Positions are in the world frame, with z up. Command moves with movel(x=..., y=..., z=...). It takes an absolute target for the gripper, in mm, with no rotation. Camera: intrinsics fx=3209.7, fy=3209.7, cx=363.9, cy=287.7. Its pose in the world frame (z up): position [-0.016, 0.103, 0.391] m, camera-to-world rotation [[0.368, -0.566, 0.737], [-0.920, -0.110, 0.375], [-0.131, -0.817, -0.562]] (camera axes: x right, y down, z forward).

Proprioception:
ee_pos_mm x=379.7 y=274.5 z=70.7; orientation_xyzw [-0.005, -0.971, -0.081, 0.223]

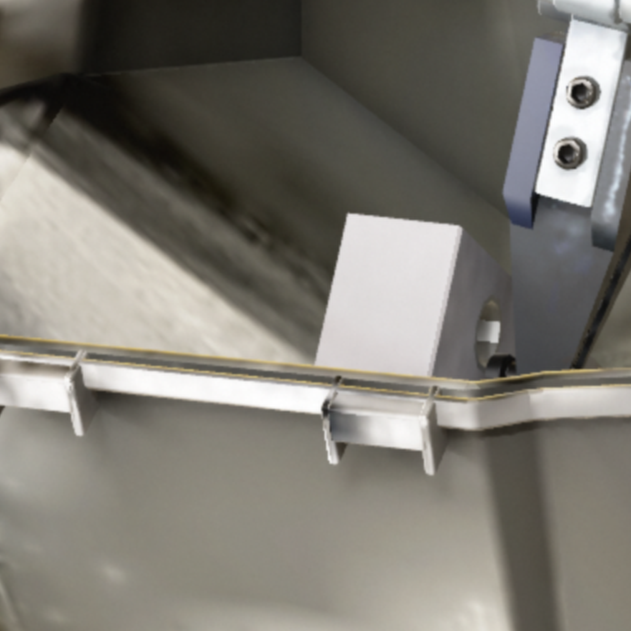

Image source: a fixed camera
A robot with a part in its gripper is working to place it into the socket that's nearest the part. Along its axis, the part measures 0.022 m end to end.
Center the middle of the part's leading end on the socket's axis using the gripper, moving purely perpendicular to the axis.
movel(x=382.4, y=274.5, z=76.8)
